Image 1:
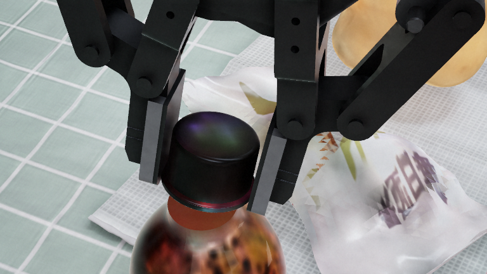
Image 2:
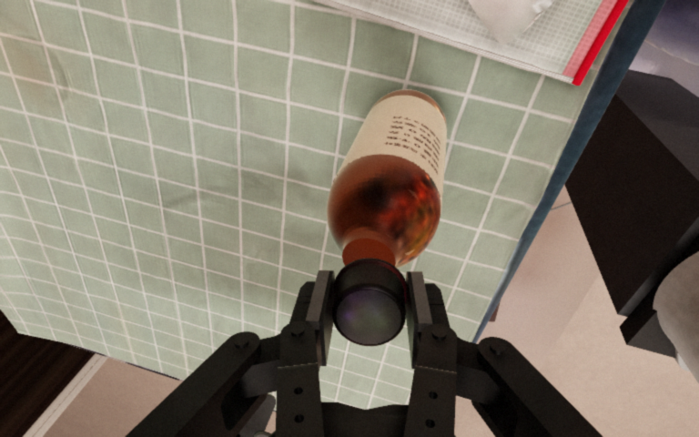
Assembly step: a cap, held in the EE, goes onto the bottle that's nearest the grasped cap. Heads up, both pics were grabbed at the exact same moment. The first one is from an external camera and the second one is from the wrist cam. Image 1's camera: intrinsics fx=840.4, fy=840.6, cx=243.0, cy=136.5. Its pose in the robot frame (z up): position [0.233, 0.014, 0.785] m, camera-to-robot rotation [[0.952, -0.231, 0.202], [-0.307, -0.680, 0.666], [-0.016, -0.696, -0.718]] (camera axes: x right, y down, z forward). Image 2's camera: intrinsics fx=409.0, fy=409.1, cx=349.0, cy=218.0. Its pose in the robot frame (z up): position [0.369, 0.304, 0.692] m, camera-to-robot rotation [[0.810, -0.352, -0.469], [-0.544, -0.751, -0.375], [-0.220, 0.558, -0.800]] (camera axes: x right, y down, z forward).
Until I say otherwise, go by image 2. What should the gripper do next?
Tilt the cap's rear end 5 degrees left and 14 degrees away from the camera, pivoting on its leading end. Shift the cap 5 mm left and 3 mm towards the camera. Then push it straight on.
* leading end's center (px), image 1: (208, 182)
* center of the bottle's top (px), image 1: (202, 202)
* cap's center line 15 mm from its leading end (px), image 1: (214, 148)
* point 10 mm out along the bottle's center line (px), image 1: (201, 185)
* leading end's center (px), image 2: (370, 290)
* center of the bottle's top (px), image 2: (368, 260)
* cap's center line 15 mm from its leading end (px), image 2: (369, 309)
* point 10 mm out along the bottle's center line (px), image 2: (364, 273)
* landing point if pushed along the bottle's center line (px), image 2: (376, 266)
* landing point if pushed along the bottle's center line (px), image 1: (210, 211)

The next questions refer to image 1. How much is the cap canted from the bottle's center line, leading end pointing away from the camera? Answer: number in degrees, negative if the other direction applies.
-10

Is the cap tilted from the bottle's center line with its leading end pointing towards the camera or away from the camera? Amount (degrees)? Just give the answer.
10 degrees towards
